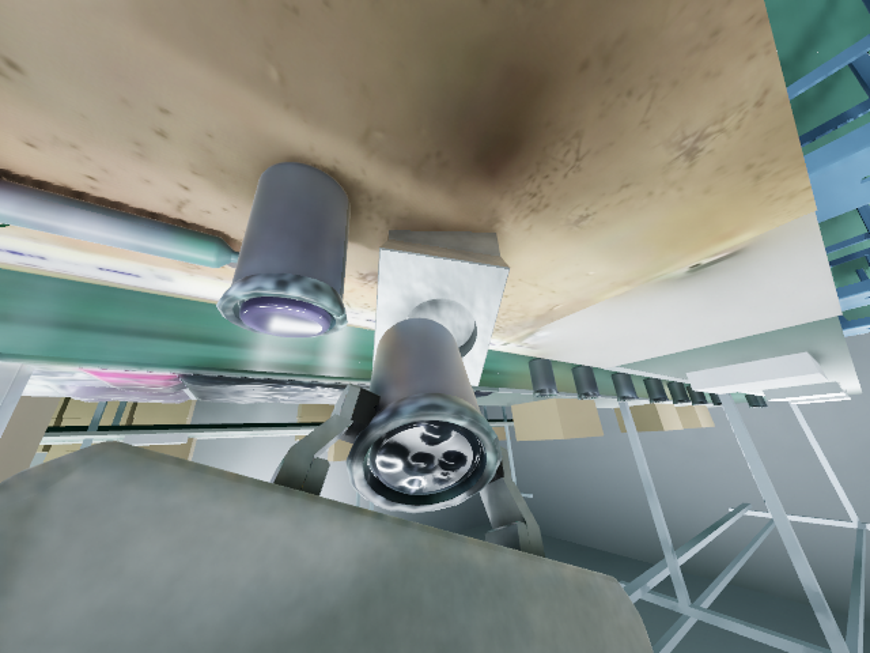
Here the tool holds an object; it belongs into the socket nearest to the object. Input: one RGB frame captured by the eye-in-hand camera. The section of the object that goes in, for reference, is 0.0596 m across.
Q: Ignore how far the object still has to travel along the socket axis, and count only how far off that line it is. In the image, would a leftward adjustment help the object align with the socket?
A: No
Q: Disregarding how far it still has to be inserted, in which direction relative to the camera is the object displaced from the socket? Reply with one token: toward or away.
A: away
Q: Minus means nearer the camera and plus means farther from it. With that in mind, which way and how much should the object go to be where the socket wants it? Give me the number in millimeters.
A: -4.8 mm
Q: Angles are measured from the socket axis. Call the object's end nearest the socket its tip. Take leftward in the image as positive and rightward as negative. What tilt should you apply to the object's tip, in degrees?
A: -7.0°
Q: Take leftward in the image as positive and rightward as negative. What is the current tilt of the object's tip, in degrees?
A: 7.0°
